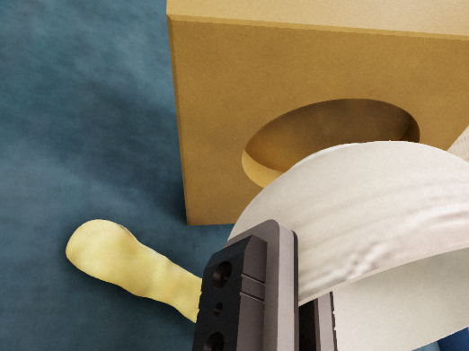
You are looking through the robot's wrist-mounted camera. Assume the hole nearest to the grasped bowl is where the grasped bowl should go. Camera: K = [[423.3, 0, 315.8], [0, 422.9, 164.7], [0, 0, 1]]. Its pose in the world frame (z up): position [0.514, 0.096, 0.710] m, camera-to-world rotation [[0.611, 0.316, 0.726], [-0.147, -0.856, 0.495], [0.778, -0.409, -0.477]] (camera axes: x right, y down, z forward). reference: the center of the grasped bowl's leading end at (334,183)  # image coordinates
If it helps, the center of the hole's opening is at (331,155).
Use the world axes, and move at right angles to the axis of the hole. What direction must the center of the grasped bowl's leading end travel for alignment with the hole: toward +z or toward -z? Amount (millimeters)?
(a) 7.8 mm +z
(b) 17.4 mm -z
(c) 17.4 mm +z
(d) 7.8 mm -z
d

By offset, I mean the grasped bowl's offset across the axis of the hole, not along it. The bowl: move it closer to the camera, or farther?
Farther

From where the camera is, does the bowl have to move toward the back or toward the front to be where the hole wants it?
back

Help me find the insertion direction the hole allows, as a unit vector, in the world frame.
[0.00, 1.00, 0.00]

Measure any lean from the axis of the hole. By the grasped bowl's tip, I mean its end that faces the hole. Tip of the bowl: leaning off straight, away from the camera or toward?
Away

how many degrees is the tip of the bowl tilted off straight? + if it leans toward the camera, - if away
-5°

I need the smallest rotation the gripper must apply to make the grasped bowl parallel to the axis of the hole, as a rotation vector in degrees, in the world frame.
[10, 0, 0]

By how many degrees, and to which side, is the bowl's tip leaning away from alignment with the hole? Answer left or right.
8 degrees, left

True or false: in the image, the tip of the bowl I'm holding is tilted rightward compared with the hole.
False

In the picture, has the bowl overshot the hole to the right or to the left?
It has overshot to the left.

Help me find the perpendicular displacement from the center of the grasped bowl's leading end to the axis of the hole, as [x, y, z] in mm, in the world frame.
[15.7, 0.0, -7.8]

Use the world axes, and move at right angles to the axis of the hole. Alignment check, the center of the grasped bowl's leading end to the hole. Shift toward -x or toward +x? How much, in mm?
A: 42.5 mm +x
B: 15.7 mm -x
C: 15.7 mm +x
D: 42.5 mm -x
C

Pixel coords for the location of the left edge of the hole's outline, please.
(245,172)

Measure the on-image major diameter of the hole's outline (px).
180

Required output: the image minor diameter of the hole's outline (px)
93

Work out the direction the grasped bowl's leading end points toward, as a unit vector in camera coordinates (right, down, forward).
[-0.28, -0.78, 0.57]

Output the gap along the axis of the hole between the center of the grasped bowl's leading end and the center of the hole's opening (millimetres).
23.8

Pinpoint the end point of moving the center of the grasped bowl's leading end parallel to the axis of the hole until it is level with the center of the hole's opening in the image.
(325,136)

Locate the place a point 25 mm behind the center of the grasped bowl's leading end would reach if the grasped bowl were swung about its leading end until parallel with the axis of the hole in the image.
(345,240)
